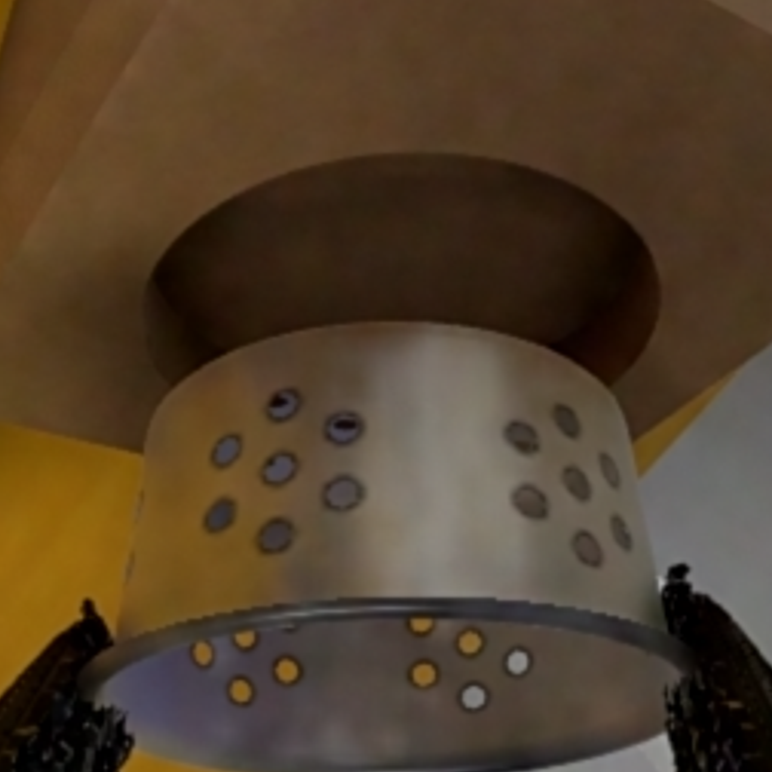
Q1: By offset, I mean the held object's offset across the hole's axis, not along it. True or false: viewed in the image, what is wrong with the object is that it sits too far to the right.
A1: False

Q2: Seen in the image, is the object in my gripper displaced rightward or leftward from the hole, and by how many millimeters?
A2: Leftward, 2.8 mm

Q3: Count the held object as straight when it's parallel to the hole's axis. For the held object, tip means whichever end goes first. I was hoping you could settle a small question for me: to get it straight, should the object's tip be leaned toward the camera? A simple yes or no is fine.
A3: No

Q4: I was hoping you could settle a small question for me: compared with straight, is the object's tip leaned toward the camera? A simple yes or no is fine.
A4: Yes

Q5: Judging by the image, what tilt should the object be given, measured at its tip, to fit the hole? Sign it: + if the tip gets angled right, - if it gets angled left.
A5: -1.8°

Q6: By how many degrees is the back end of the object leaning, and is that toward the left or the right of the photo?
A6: 1.8°, toward the left.

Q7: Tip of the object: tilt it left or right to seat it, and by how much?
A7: Left by 1.8°

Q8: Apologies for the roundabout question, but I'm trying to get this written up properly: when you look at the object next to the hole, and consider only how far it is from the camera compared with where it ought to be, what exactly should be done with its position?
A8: Move it closer to the camera

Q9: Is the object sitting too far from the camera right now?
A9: Yes

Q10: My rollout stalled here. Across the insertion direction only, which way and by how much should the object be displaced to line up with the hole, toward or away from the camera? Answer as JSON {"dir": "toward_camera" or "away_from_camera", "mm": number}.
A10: {"dir": "toward_camera", "mm": 4.5}
